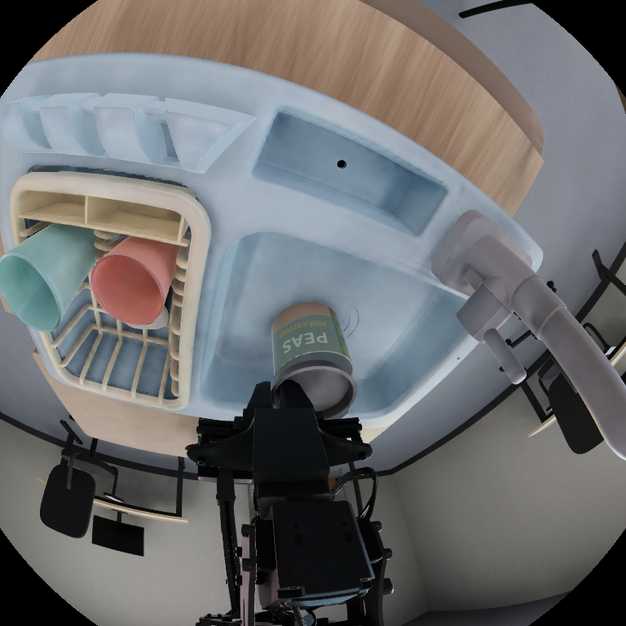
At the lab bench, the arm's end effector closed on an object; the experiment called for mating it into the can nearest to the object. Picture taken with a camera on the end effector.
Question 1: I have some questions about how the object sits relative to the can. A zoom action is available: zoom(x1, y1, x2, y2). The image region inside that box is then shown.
zoom(230, 280, 390, 440)
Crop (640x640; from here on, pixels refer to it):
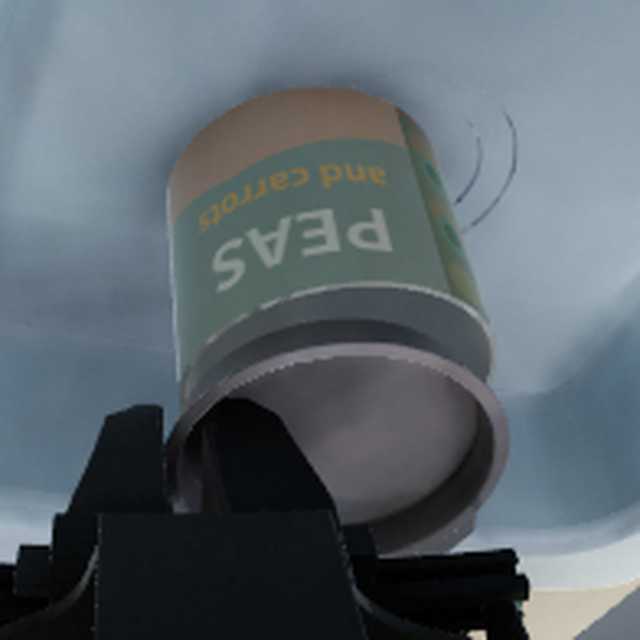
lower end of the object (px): (331, 432)
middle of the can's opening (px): (340, 386)
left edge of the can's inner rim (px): (187, 412)
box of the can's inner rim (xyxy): [185, 286, 492, 467]
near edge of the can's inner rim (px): (323, 289)
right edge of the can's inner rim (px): (492, 357)
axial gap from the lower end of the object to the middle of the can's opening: 6.7 mm
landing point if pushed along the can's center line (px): (326, 404)
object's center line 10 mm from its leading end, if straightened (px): (338, 476)

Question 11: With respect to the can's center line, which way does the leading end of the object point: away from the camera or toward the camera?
away

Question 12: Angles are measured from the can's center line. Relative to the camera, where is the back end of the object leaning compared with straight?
Toward the camera

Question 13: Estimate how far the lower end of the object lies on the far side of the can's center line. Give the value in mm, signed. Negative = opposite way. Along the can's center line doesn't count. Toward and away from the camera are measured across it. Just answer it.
+5.4

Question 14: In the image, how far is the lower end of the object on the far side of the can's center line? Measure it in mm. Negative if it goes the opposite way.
+5.4
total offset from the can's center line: 6.3 mm
